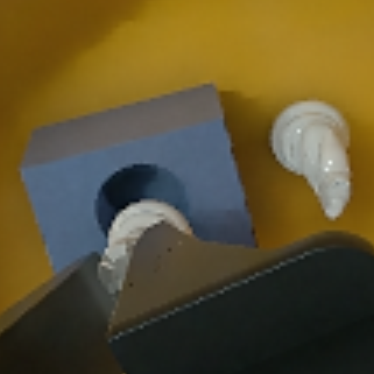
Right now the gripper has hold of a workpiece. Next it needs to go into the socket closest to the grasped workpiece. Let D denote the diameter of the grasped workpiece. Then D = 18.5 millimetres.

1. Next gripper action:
Swing the workpiece's rear end 10° right and 19° farther from the camera, pivoting on its leading end. Move the workpiece 1.8 mm left and 5.7 mm closer to the camera. Then push it straight in.
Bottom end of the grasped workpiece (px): (152, 243)
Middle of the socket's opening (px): (143, 208)
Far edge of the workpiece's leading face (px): (150, 287)
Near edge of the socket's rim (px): (142, 163)
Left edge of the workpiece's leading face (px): (110, 242)
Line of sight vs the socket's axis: 27°
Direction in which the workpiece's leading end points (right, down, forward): [0.18, 0.11, 0.98]
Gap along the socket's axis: 4.8 mm
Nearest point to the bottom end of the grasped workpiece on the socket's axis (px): (143, 219)
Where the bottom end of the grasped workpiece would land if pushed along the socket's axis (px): (151, 232)
